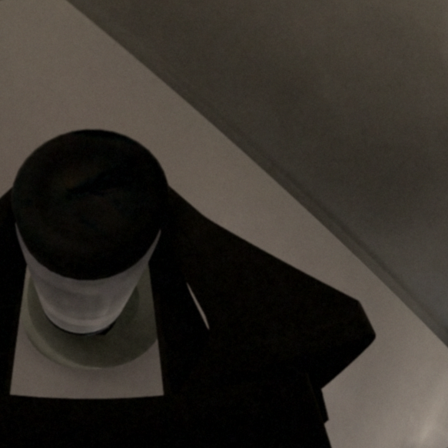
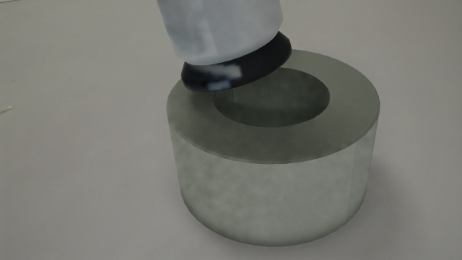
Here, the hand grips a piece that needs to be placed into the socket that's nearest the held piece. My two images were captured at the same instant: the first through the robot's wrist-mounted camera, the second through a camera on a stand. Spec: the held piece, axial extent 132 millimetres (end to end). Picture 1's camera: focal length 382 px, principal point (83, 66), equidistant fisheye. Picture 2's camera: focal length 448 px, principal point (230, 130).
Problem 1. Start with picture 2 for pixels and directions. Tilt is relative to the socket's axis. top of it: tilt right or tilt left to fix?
right
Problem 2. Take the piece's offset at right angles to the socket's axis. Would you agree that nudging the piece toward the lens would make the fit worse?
No
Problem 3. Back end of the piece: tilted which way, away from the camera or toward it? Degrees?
Away from the camera, 6°
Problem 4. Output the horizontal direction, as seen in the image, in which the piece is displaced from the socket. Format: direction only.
left
